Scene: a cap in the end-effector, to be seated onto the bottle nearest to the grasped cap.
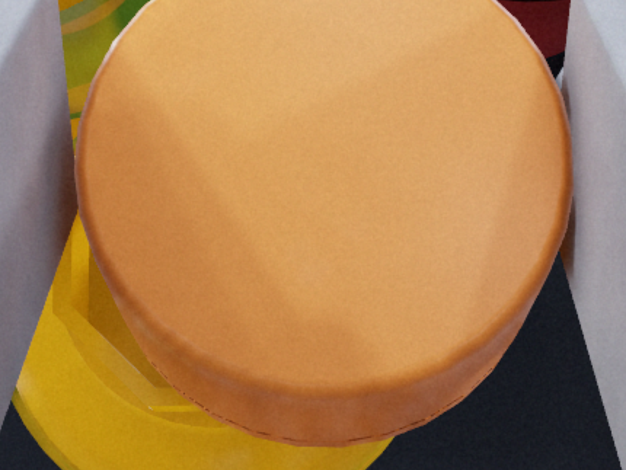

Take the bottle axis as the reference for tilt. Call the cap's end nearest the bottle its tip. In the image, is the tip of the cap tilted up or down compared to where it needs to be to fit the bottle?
down
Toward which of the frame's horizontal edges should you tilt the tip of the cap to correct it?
Toward the top edge
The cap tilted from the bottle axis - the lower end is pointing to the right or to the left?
Right
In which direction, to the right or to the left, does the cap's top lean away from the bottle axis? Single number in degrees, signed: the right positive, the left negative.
-4
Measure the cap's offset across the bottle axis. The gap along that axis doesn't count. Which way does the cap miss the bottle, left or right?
right
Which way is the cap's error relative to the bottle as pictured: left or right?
Right
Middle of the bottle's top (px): (214, 246)
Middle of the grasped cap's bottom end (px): (325, 237)
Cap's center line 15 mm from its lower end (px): (326, 164)
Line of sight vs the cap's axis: 19°
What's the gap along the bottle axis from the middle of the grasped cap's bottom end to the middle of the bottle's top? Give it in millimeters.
Unclear when looking along the axis: probably 0 to 7 mm. A look from the side would settle it.
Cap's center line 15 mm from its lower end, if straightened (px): (342, 198)
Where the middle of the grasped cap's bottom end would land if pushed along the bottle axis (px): (320, 248)
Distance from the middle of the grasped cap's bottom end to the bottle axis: 8 mm
